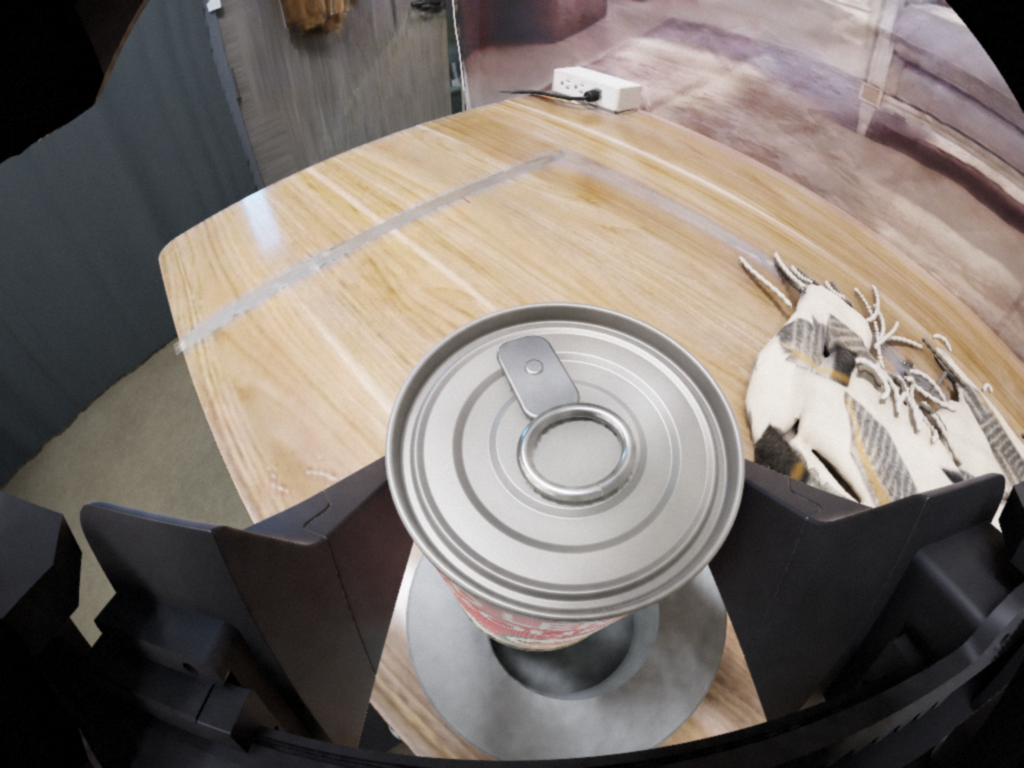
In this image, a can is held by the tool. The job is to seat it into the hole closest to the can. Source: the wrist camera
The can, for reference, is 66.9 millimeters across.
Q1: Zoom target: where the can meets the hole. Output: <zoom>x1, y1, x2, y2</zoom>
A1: <zoom>360, 308, 820, 768</zoom>
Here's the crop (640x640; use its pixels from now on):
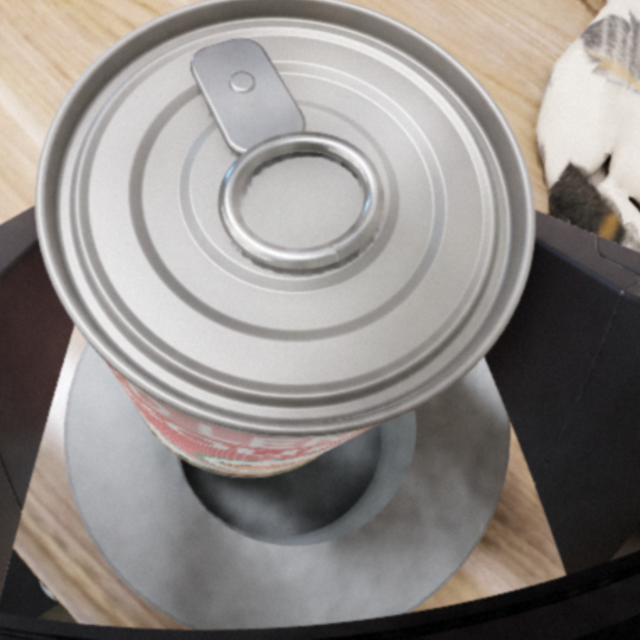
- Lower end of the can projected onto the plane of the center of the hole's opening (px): [247, 361]
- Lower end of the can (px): [248, 358]
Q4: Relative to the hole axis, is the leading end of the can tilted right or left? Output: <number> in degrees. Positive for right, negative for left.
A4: 0
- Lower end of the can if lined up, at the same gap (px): [299, 425]
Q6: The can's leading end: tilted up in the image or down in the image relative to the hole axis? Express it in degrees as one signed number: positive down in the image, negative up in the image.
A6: 1
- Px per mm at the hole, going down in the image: 3.5
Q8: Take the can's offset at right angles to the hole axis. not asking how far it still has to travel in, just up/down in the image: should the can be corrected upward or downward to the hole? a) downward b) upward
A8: a
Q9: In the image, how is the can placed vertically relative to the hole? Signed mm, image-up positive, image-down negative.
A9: +19 mm
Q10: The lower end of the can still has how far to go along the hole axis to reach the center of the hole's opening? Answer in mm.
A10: Unclear from nearly end-on: probably 0 to 11 mm. A look from the side would help.
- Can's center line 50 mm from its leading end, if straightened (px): [265, 305]
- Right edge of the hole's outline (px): [415, 417]
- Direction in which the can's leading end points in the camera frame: [0.00, 0.61, 0.80]
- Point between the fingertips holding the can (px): [257, 215]
